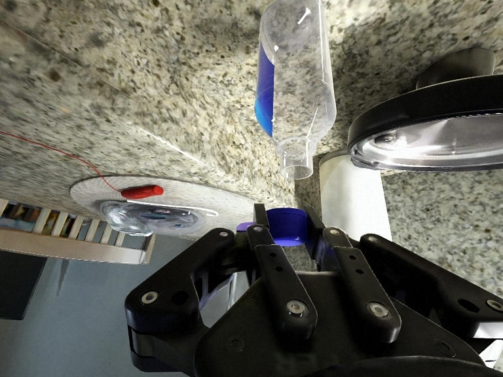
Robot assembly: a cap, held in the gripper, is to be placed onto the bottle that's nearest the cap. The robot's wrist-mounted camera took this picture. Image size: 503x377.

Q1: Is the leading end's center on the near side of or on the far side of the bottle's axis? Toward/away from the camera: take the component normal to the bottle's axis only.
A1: Near side
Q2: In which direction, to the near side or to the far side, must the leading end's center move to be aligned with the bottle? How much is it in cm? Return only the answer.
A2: 0.7 cm to the far side
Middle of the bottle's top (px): x=296, y=172
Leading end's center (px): x=284, y=214
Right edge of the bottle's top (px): x=313, y=172
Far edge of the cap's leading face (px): x=284, y=219
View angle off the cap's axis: 73.6°
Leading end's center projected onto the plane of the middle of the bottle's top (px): x=284, y=168
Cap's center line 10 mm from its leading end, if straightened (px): x=284, y=228
